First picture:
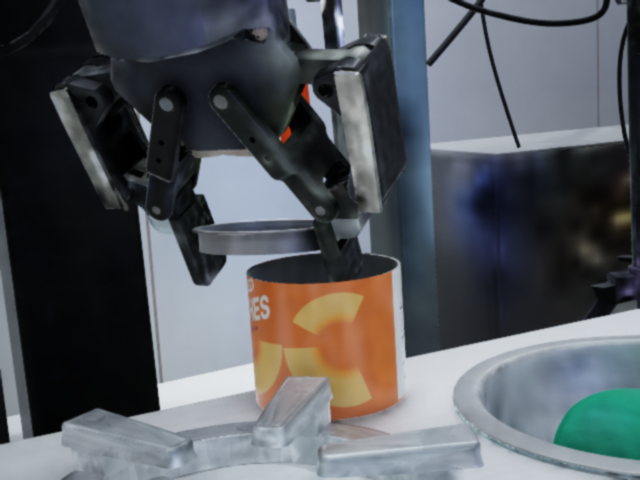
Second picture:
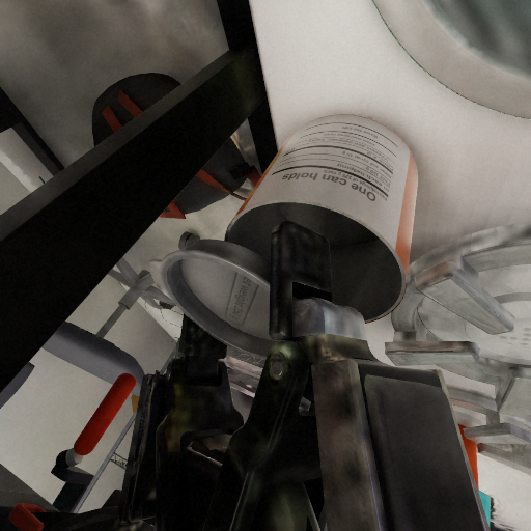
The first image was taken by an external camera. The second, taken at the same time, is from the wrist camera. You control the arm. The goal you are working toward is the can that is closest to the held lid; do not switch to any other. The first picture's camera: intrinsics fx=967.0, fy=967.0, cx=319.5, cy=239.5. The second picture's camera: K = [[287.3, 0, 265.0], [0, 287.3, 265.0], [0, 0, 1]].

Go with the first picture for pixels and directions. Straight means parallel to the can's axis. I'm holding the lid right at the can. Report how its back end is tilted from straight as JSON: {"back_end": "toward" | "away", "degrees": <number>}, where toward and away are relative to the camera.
{"back_end": "away", "degrees": 4}
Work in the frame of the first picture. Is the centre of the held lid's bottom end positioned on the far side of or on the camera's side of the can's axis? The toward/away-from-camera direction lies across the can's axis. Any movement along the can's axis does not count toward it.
far side
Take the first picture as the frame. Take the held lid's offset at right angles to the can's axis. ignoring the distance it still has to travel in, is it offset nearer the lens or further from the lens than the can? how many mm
further from the lens, 19 mm
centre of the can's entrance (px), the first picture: (323, 267)
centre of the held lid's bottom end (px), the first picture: (269, 247)
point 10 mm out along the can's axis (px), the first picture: (321, 244)
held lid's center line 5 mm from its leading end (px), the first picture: (268, 236)
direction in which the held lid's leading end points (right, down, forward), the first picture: [0.04, 0.99, 0.09]
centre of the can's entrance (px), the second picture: (306, 274)
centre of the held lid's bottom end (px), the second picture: (242, 296)
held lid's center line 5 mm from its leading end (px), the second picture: (236, 305)
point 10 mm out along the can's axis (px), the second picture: (297, 296)
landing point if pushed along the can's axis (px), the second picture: (248, 283)
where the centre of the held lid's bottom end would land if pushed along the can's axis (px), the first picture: (270, 262)
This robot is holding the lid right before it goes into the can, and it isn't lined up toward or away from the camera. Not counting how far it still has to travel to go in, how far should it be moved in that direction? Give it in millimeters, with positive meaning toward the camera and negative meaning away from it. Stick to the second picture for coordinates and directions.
+23 mm
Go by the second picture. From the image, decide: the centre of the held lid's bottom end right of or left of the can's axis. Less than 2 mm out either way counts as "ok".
left
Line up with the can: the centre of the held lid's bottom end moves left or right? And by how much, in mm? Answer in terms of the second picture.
right, 19 mm
